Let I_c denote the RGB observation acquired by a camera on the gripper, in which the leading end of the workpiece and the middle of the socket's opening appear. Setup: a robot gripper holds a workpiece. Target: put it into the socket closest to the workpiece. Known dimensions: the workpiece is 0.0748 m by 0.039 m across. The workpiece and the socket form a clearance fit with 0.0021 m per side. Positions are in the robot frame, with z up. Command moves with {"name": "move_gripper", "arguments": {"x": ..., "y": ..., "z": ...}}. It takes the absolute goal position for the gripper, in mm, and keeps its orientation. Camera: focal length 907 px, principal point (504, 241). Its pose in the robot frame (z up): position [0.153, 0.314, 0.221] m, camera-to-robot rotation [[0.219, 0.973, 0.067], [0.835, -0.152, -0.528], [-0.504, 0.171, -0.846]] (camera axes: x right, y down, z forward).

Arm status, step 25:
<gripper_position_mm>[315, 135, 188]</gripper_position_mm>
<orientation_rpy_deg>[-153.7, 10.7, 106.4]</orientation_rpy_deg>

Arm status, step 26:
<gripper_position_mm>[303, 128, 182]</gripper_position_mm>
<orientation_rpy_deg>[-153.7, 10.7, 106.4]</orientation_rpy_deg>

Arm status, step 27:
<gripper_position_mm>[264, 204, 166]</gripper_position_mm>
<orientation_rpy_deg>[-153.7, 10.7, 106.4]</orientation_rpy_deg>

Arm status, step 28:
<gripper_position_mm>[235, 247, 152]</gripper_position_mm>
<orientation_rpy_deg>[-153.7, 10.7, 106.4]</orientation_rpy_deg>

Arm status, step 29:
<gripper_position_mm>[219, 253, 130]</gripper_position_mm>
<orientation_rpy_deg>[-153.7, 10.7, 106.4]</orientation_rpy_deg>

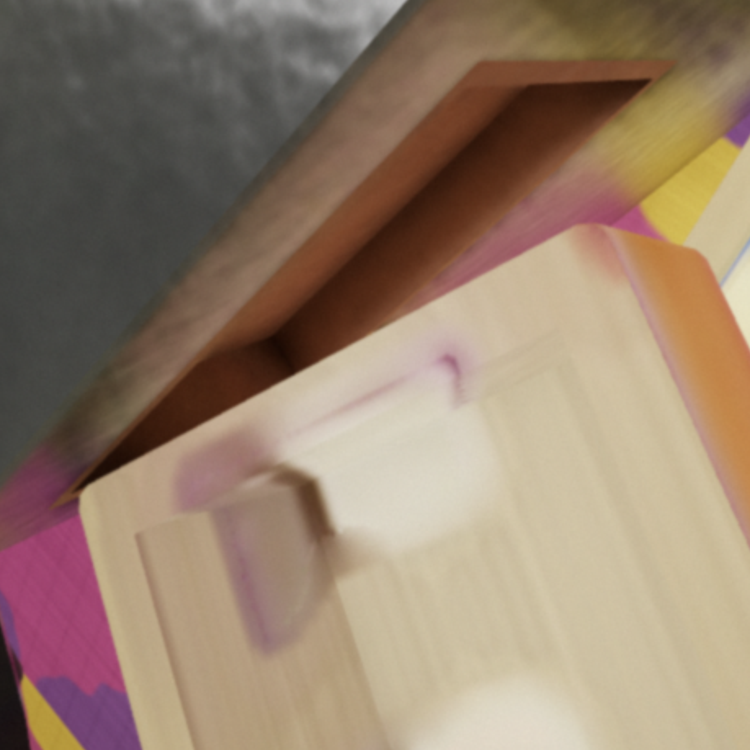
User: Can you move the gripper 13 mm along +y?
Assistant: {"name": "move_gripper", "arguments": {"x": 219, "y": 266, "z": 130}}
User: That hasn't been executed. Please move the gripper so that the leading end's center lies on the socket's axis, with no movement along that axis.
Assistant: {"name": "move_gripper", "arguments": {"x": 218, "y": 256, "z": 132}}
